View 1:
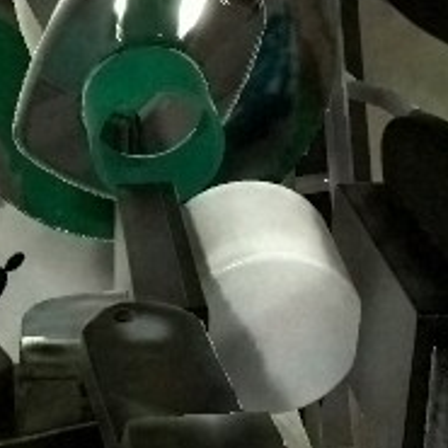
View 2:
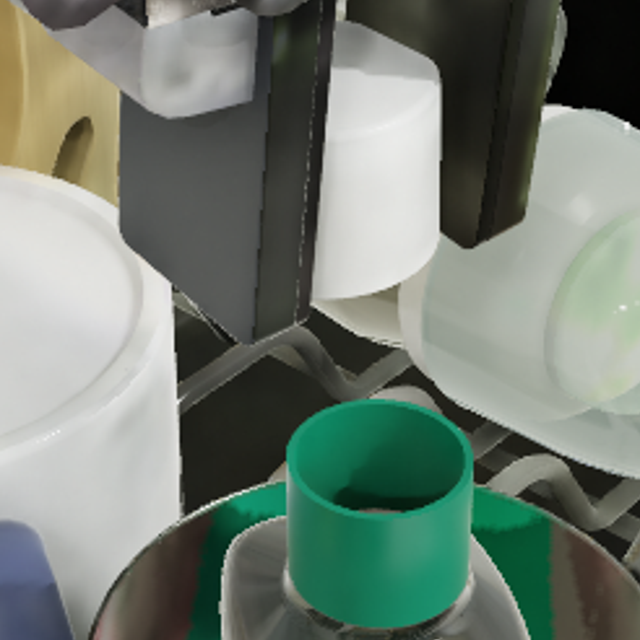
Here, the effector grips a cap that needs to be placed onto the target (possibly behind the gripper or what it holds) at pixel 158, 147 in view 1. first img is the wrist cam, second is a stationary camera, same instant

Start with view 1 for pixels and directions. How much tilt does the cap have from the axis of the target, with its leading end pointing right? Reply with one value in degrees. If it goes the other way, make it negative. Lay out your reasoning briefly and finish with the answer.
Leading end at (242, 260)
10 mm back along its center line: (256, 302)
If it were straight, that would be at (256, 300)
The difference has a component of 0.0 px right
At about 8.2 px/mm, that's 0.0 / 8.2 = 0.0 mm
Its rear end leans asin(0.0 / 10) = 0° that way
=> 0

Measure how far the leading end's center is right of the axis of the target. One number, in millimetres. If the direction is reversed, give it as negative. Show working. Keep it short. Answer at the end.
Leading end at (242, 260), target at (158, 147)
Gap along the axis ≈ 31.6 mm
Pushed straight on, it lands at (206, 155)
Its miss has a component of 43.6 px right
Scale that way ≈ 6.67 px/mm
Offset = 43.6 / 6.67 = 6.5 mm
=> 6.5

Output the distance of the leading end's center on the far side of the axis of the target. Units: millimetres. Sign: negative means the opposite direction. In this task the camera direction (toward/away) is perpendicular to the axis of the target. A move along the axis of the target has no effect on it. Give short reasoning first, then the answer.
View 1: leading end at (242, 260), target at (158, 147)
View 2: leading end at (319, 233), target at (379, 456)
Let g be the gap along the axis, d the offset away from view 1's camera, and s the offset to the right in view 1
s ≈ 6.5 mm
In view 1 it looks 16.8 mm out along the axis: 0.44 g + 0.9 d - 0.03 s = 16.8
In view 2 it looks 21.8 mm out along the axis: 0.77 g + 0.32 d - 0.56 s = 21.8
Solving: g = 31.6 mm, d = 3.4 mm
=> 3.4

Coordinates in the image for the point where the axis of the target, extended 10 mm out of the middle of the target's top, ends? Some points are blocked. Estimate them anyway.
(166, 177)

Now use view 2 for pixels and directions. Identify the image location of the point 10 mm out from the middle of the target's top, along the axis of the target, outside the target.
(381, 383)

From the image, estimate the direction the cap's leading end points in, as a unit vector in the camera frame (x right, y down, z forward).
[0.06, 0.84, 0.53]

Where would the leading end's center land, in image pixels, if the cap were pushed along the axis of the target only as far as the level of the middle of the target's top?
(319, 478)
